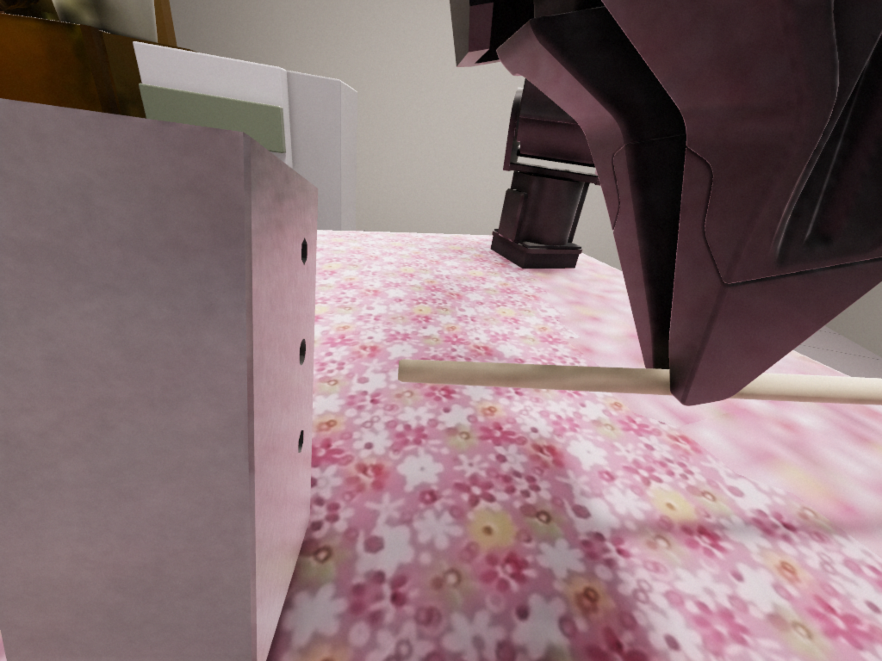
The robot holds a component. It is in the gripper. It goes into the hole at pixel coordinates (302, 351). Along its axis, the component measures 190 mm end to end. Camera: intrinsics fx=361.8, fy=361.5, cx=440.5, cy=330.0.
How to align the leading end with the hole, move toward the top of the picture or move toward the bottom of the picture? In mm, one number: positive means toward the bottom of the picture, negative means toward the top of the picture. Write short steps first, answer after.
Leading end at (398, 370), hole at (302, 351)
Gap along the axis ≈ 19.8 mm
Pushed straight in, it lands at (293, 364)
Its miss has a component of 13.3 px toward the bottom of the picture
Scale that way ≈ 5.05 px/mm
Offset = 13.3 / 5.05 = 2.6 mm
So: -2.6
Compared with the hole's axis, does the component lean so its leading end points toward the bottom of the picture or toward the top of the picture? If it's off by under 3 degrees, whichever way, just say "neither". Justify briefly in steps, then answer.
Leading end at (398, 370)
50 mm back along its center line: (632, 380)
If it were straight, that would be at (629, 382)
The difference has a component of 2.0 px toward the top of the picture
At about 4.66 px/mm, that's 2.0 / 4.66 = 0.4 mm
Its tail end leans asin(0.4 / 50) = 0° that way
So: neither
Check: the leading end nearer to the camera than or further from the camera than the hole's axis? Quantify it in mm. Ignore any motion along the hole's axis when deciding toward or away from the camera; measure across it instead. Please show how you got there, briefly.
Leading end at (398, 370), hole at (302, 351)
Gap along the axis ≈ 19.8 mm
Pushed straight in, it lands at (293, 364)
Its miss has a component of 8.3 px nearer to the camera
Scale that way ≈ 1.2 px/mm
Offset = 8.3 / 1.2 = 6.9 mm
So: 6.9 mm nearer
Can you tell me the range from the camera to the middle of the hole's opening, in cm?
8.1 cm
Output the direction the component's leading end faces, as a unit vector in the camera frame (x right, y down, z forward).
[-0.99, -0.06, -0.13]
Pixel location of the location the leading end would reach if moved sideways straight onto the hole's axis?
(398, 357)
